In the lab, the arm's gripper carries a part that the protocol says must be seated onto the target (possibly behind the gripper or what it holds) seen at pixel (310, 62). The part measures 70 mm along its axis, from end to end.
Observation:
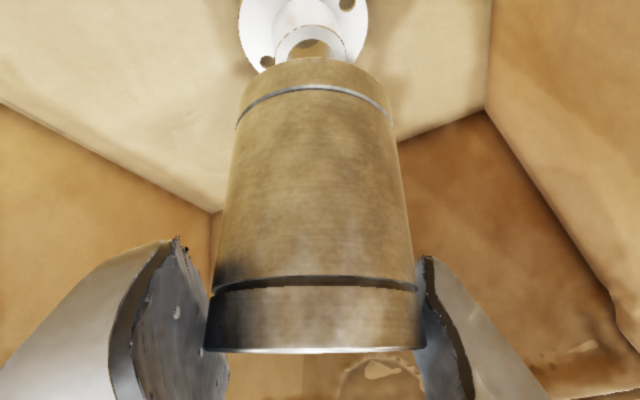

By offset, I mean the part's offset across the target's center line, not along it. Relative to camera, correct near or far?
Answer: Near
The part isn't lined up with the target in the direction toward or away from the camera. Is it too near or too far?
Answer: Too far
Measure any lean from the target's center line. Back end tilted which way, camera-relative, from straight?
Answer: Away from the camera.
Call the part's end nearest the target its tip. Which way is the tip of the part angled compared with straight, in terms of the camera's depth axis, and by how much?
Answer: Toward the camera, 5°
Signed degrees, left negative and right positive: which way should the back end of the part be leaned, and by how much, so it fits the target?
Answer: +9°
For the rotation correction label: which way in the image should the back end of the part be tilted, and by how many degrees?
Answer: Right, 9°
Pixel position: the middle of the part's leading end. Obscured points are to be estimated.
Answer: (314, 121)
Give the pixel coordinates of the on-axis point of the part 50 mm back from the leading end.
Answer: (315, 265)
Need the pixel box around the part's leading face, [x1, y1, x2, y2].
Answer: [238, 55, 390, 161]
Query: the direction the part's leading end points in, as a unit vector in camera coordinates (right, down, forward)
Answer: [-0.01, -0.90, 0.43]
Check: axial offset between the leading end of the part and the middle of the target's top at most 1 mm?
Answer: no
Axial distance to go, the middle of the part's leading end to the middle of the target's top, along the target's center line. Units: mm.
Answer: 29.0 mm
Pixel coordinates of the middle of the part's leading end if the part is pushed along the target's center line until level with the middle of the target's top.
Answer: (305, 70)
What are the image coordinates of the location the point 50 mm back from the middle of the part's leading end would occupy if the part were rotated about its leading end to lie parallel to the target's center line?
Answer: (341, 257)
